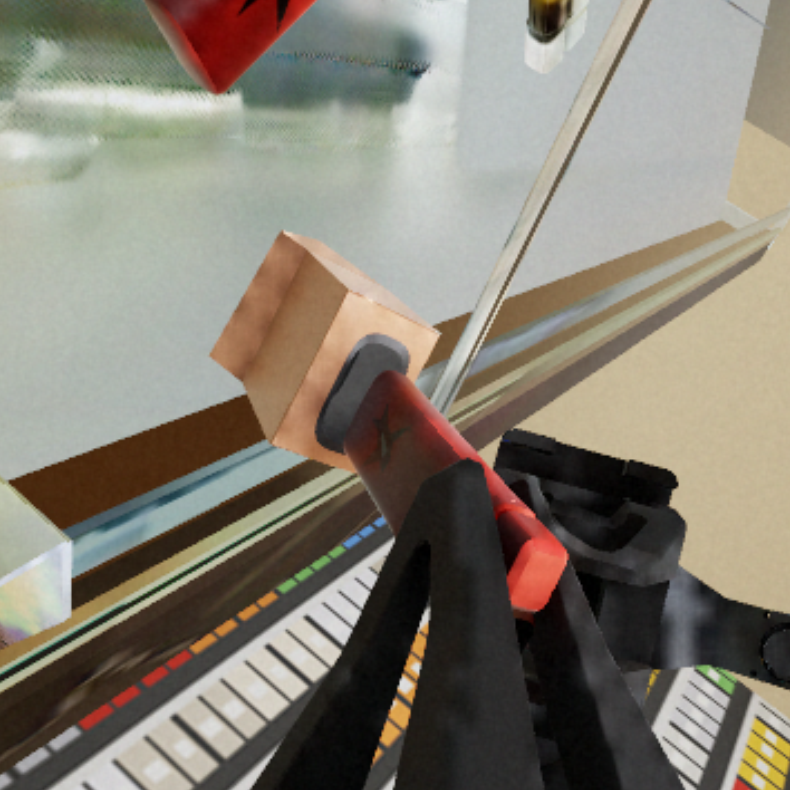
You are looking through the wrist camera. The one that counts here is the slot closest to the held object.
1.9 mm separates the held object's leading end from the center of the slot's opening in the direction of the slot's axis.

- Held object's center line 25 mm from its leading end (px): (408, 458)
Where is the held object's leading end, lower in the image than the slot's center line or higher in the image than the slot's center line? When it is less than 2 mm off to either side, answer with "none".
Lower
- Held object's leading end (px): (375, 413)
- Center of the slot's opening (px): (362, 395)
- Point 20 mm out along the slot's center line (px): (388, 428)
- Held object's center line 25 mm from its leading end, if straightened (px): (409, 457)
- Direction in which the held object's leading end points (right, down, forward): [-0.42, -0.42, 0.81]
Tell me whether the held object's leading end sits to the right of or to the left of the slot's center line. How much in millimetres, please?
2.1 mm right
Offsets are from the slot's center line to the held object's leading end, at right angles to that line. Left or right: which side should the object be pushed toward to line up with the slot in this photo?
left
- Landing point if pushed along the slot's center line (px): (372, 409)
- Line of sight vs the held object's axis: 28°
